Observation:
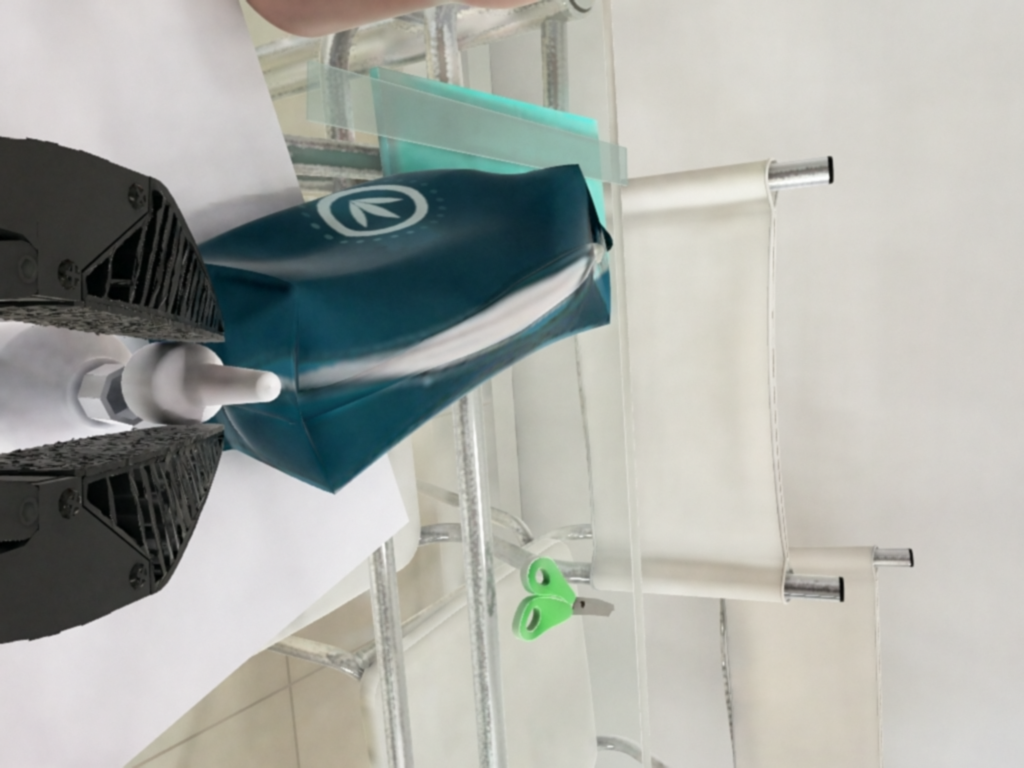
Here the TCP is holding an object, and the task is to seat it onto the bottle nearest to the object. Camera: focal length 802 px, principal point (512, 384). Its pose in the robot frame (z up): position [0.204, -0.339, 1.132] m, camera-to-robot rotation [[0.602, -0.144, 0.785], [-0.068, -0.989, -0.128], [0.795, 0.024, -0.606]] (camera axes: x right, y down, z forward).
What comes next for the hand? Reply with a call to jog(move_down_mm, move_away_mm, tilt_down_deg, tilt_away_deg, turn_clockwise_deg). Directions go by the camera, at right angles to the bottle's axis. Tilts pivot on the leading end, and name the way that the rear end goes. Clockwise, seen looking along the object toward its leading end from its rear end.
jog(3.3, -2.7, 0, -1, 0)
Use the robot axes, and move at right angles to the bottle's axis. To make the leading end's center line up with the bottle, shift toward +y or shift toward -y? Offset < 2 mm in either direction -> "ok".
-y
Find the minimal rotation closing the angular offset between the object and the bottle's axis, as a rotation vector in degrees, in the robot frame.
[0, -1, 0]
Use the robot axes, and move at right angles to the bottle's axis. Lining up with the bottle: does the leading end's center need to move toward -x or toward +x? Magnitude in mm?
-x, 3 mm
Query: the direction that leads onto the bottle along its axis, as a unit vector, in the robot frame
[0.00, 0.00, -1.00]
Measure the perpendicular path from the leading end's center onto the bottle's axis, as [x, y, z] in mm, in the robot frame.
[-3.3, -2.7, 0.0]
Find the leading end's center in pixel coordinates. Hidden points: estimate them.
(159, 383)
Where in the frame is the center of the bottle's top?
(131, 395)
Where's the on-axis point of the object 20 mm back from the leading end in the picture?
(208, 384)
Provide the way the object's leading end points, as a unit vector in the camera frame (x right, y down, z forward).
[-0.80, -0.02, 0.60]
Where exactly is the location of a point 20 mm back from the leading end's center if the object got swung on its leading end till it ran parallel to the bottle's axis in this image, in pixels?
(207, 385)
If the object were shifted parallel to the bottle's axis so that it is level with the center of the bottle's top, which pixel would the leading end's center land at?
(142, 382)
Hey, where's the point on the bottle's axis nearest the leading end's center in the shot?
(147, 396)
